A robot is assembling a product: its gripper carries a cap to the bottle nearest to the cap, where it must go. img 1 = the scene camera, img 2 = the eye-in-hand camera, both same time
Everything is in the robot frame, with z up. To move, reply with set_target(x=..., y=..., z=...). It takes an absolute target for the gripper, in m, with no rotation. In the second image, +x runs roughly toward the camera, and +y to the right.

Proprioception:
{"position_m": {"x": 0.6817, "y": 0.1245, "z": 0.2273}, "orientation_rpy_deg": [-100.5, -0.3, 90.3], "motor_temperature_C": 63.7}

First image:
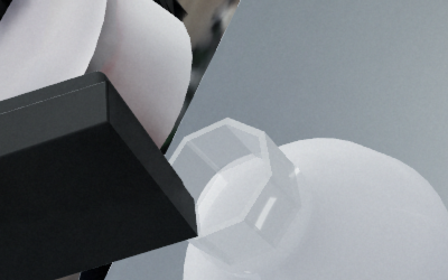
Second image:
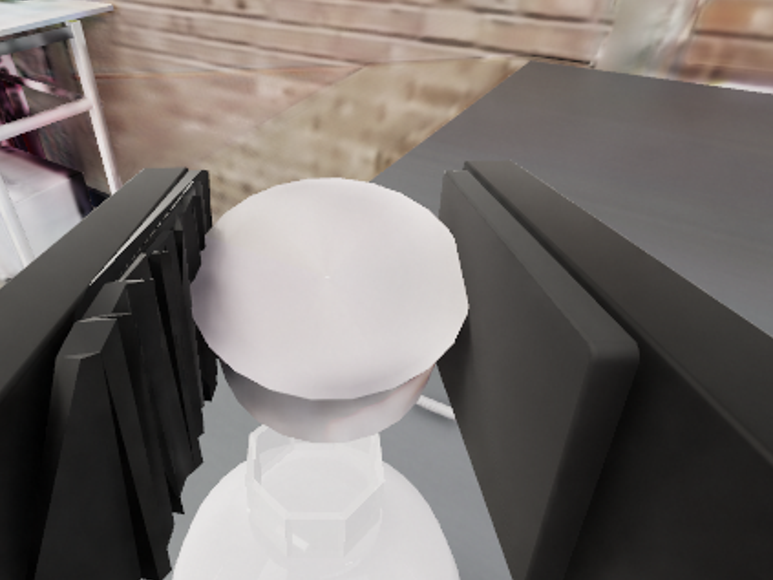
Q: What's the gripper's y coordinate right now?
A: 0.1245
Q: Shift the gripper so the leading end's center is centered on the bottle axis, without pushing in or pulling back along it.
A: set_target(x=0.6820, y=0.1227, z=0.2273)
